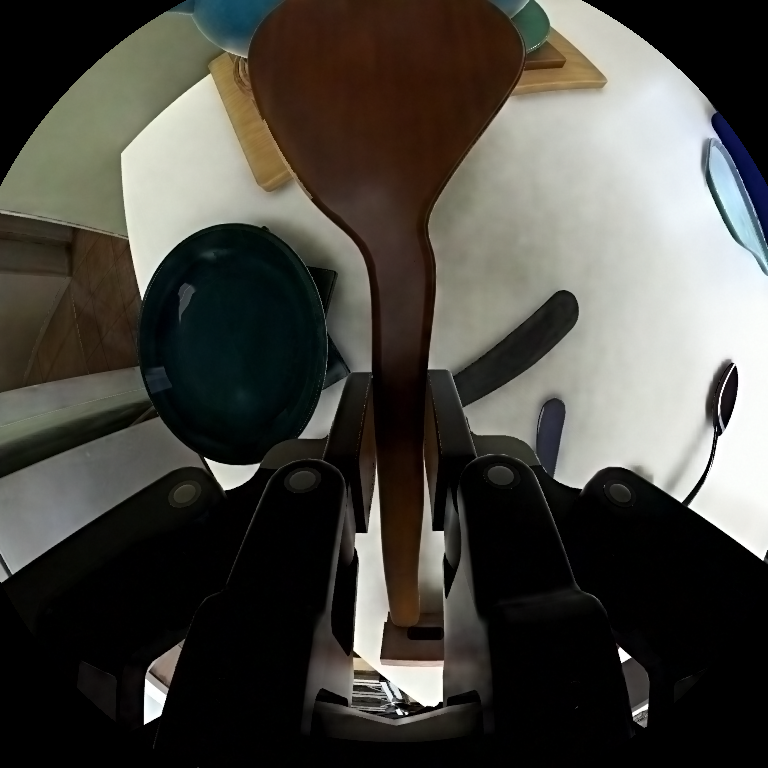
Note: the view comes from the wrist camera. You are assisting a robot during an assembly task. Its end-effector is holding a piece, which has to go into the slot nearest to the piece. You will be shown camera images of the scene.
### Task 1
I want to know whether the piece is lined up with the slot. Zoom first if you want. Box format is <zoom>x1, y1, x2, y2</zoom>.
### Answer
<zoom>350, 550, 460, 660</zoom>
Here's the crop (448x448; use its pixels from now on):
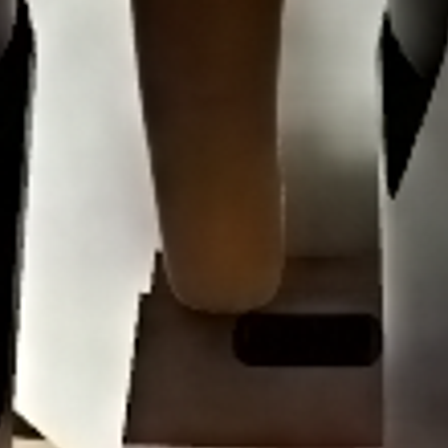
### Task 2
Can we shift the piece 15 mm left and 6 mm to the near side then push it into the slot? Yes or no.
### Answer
No. That move goes the wrong way. Turn the piece 3° clockwise, as seen from its rear end. Shift the piece 15 mm right and 6 mm to the near side. Then push it straight in.
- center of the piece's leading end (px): (224, 299)
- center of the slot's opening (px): (308, 340)
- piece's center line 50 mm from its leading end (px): (225, 194)
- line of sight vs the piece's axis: 18°
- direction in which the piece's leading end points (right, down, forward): [0.05, 0.90, 0.43]
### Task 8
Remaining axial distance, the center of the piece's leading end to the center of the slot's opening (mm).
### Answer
Can't tell exactly at this size: about 0 to 10 mm. A closer look would settle it.
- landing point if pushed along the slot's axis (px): (224, 300)
